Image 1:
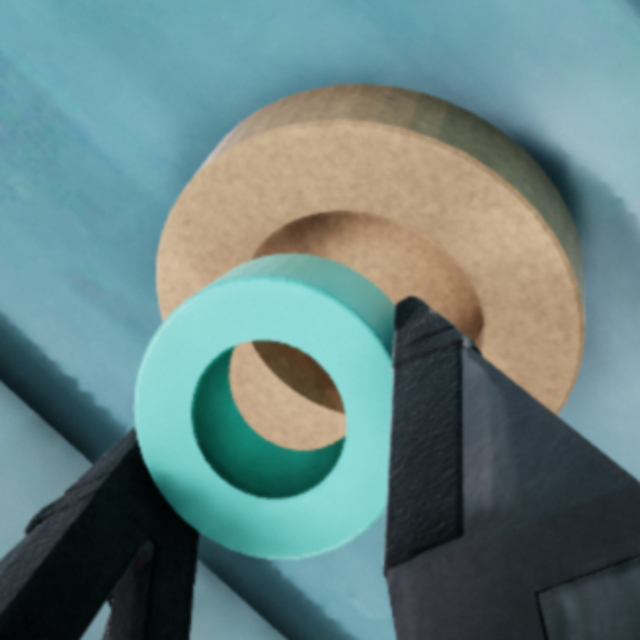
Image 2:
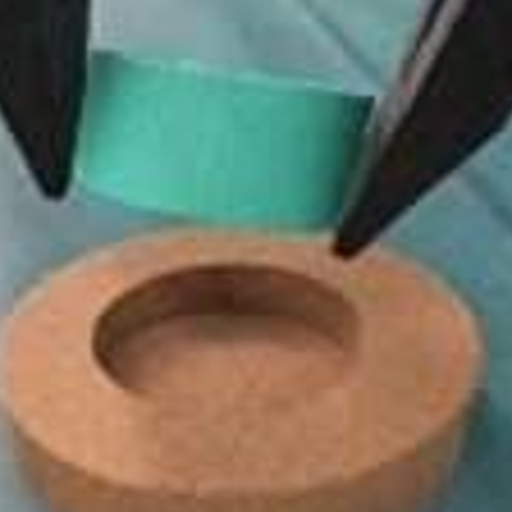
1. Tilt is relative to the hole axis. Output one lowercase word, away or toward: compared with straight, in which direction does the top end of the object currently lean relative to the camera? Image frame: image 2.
away
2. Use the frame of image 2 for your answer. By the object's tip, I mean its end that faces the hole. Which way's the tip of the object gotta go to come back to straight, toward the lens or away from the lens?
Away
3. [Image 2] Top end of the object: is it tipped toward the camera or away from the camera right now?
away
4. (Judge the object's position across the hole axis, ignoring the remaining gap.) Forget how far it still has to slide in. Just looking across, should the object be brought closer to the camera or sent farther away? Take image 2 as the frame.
closer
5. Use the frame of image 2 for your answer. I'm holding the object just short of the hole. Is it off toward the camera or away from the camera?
It's off away from the camera.
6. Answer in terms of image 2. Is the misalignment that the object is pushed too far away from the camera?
Yes
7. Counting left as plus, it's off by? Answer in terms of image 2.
3.4 mm
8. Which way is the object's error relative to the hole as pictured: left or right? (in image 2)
Left
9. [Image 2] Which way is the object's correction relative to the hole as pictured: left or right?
Right
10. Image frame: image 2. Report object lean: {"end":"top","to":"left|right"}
{"end":"top","to":"right"}
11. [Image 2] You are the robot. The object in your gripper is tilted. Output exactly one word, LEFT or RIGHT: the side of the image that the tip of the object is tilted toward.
LEFT
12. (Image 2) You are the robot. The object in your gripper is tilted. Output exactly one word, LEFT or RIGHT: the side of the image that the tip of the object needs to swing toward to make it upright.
RIGHT
